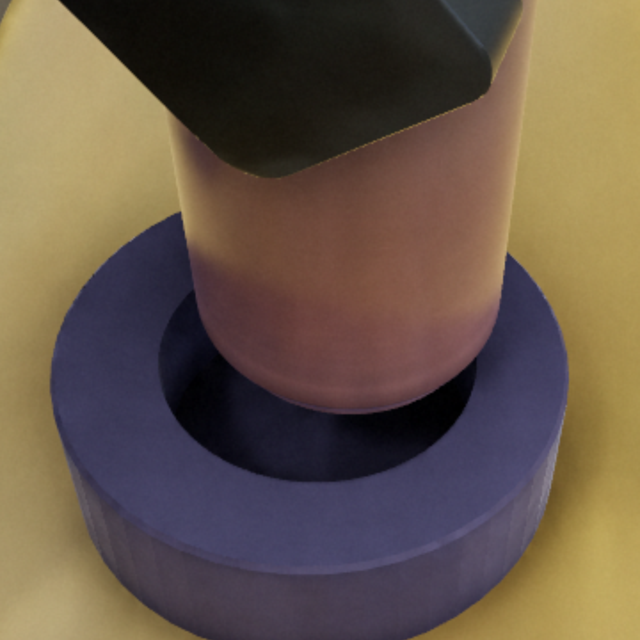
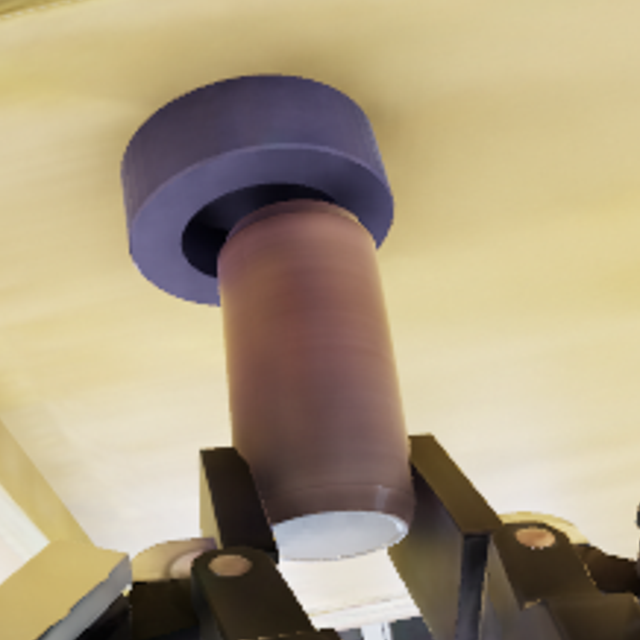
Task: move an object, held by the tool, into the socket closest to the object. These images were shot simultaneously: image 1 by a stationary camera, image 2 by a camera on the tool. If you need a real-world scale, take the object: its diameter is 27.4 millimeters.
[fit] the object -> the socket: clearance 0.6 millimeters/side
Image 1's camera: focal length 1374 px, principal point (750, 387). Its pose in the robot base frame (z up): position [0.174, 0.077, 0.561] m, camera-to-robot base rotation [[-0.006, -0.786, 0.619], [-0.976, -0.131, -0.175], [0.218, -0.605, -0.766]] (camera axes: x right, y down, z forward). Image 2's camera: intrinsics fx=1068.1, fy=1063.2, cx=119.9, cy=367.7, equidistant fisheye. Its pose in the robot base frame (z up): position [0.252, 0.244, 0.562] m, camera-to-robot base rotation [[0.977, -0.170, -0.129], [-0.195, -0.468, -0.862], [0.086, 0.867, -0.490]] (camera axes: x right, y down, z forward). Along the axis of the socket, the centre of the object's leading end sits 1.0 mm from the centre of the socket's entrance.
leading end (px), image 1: (352, 310)
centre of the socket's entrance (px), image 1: (322, 355)
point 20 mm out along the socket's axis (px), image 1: (317, 205)
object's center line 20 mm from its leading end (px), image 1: (350, 169)
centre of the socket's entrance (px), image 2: (263, 235)
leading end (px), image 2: (294, 241)
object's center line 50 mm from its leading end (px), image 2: (327, 512)
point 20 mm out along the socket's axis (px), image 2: (282, 334)
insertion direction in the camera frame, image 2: [-0.09, -0.87, 0.49]
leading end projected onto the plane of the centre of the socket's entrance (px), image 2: (293, 236)
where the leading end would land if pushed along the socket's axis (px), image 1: (352, 317)
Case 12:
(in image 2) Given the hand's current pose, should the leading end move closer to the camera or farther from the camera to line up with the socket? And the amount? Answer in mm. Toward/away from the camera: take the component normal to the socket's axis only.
closer, 2 mm
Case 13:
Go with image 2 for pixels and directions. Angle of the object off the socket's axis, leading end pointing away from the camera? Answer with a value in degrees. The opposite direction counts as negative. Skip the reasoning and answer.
0
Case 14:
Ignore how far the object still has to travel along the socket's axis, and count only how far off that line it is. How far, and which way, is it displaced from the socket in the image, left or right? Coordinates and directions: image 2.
5 mm right
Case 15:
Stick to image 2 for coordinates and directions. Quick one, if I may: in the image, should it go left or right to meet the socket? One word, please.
left
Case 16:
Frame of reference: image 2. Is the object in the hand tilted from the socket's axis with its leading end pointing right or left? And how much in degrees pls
right, 4 degrees
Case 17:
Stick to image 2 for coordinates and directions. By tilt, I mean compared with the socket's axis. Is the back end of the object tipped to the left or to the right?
left
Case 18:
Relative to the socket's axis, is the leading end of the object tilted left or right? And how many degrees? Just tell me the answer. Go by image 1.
0 degrees
